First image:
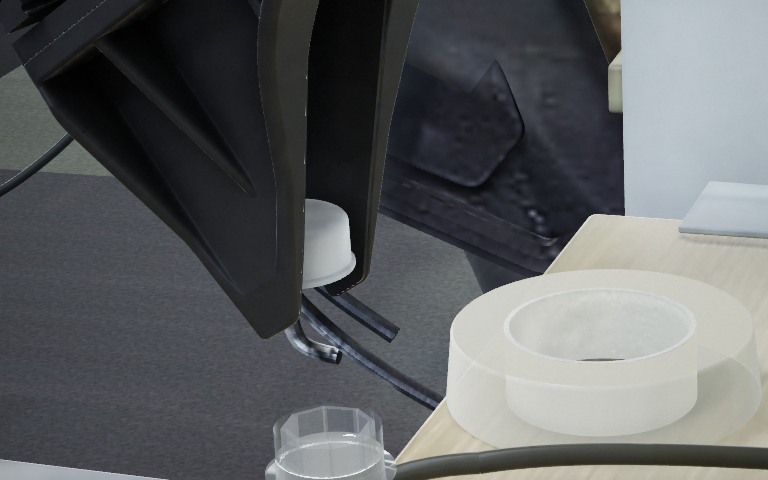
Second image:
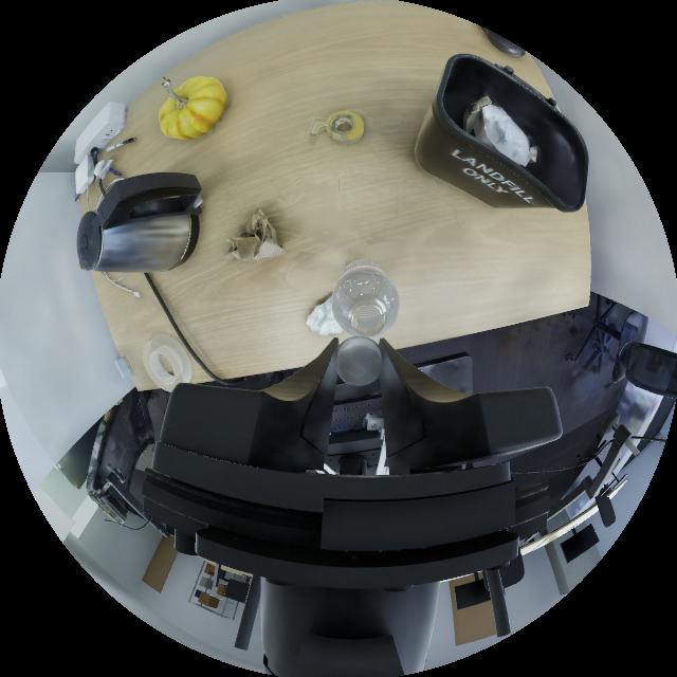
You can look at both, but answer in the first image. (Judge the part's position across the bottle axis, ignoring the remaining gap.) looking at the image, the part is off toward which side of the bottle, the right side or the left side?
the left side
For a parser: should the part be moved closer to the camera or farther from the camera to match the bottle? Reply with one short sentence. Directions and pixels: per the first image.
It should be moved closer to the camera.
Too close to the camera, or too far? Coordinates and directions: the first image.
Too far.
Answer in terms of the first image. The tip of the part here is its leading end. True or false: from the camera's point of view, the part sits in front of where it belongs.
False
